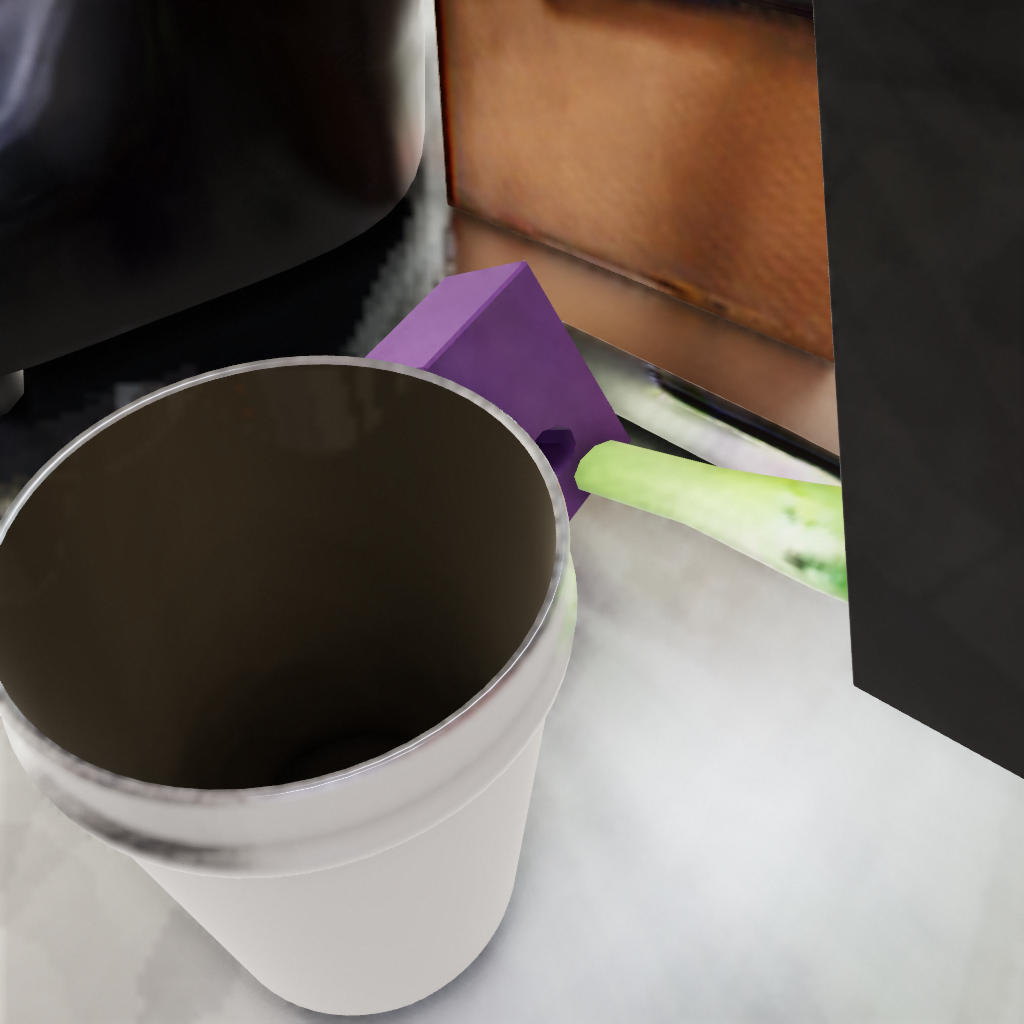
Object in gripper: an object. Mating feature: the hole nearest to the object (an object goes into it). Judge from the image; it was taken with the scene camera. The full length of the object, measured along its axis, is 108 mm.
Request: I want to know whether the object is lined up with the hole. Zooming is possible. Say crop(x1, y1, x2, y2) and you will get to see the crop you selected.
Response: crop(400, 290, 790, 680)
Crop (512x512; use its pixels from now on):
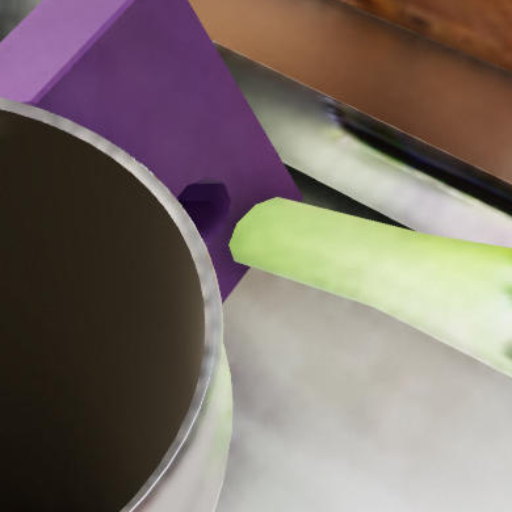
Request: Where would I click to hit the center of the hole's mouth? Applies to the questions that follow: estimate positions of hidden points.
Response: (198, 214)
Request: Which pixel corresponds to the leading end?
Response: (254, 228)
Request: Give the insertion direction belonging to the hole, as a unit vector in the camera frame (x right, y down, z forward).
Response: [-0.66, -0.06, 0.75]
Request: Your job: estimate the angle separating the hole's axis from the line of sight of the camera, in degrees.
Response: 43°
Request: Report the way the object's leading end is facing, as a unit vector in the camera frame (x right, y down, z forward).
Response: [-0.55, -0.22, 0.80]
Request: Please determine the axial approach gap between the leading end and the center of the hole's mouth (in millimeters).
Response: 4 mm
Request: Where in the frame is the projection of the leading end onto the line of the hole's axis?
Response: (219, 214)
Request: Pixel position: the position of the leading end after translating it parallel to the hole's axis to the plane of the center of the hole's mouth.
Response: (234, 227)
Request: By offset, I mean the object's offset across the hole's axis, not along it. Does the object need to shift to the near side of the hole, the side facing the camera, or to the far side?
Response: near
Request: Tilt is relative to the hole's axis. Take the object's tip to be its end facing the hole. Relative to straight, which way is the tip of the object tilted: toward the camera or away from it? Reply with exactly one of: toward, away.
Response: away
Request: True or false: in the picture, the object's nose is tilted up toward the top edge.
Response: True
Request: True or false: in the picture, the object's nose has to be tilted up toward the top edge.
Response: False
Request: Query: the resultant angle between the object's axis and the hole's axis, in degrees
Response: 12°
